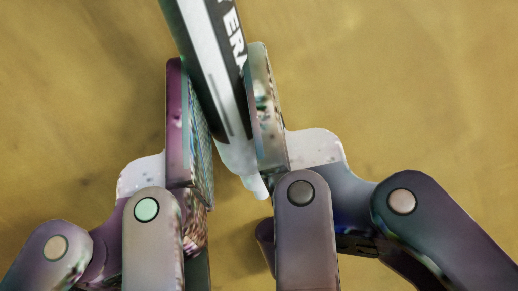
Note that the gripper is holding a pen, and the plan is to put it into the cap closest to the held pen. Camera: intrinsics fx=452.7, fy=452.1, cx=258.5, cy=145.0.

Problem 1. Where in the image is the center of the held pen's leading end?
(262, 194)
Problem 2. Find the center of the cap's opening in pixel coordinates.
(272, 230)
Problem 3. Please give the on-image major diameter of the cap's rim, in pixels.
30 px
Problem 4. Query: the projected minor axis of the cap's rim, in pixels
23 px
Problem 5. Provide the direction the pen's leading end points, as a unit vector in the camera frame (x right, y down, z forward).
[0.20, 0.67, 0.72]
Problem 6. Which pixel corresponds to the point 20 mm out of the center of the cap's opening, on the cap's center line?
(261, 193)
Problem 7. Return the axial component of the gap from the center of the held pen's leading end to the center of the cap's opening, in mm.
23.1 mm
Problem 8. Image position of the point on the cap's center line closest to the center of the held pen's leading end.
(259, 187)
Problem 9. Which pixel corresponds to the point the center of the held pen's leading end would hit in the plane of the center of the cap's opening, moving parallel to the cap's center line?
(275, 236)
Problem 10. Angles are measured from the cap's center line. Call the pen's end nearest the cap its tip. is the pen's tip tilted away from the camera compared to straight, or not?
yes
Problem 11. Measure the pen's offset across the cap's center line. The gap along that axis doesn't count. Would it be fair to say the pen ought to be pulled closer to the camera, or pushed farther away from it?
pushed
